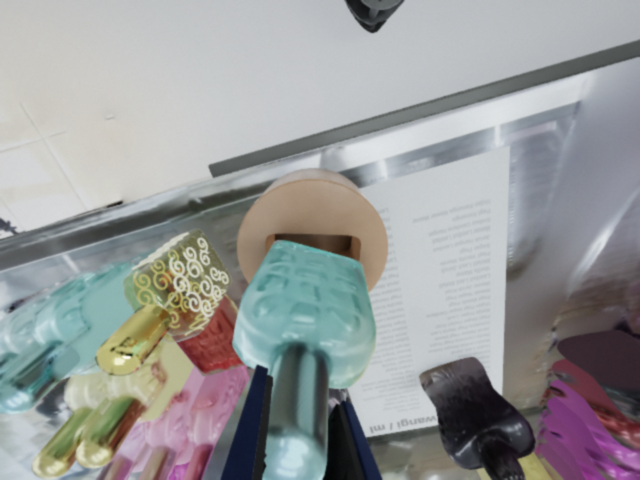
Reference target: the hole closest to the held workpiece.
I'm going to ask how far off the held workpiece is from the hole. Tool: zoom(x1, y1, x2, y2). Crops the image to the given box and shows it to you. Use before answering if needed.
zoom(160, 150, 490, 480)
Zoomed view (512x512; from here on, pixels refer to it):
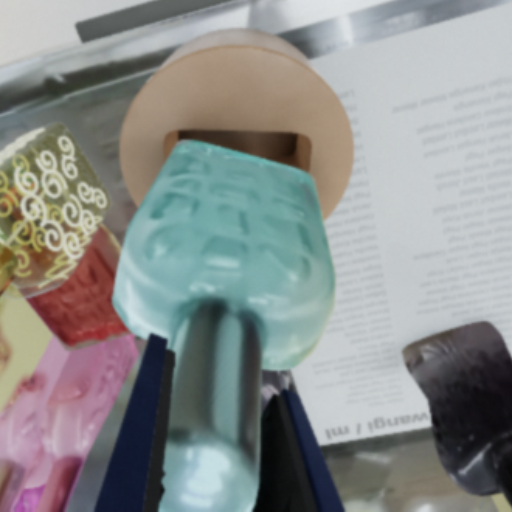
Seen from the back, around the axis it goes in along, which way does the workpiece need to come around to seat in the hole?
Counterclockwise
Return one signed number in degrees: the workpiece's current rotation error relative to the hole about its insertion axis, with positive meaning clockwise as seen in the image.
14
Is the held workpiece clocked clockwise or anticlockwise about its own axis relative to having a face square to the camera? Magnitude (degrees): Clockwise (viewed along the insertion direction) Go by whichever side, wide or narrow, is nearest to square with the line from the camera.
Clockwise, 8 degrees
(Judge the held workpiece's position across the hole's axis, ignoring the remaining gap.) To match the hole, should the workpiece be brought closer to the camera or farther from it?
Closer
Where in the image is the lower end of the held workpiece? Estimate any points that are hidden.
(240, 181)
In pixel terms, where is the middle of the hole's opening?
(237, 163)
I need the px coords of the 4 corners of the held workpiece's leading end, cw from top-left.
(178, 133), (317, 172), (296, 225), (165, 189)
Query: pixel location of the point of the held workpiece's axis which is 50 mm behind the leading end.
(228, 259)
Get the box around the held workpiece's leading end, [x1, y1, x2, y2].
[165, 133, 317, 225]
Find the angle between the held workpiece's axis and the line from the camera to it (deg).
29 degrees
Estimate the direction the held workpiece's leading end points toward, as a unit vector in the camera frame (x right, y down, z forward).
[0.05, -0.37, 0.93]
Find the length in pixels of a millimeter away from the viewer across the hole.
2.1
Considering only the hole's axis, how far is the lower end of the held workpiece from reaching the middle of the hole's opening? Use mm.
6 mm
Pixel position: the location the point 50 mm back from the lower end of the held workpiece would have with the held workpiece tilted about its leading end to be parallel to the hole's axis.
(239, 262)
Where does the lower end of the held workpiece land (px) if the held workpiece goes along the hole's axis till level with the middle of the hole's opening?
(240, 175)
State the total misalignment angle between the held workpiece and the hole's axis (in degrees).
4 degrees
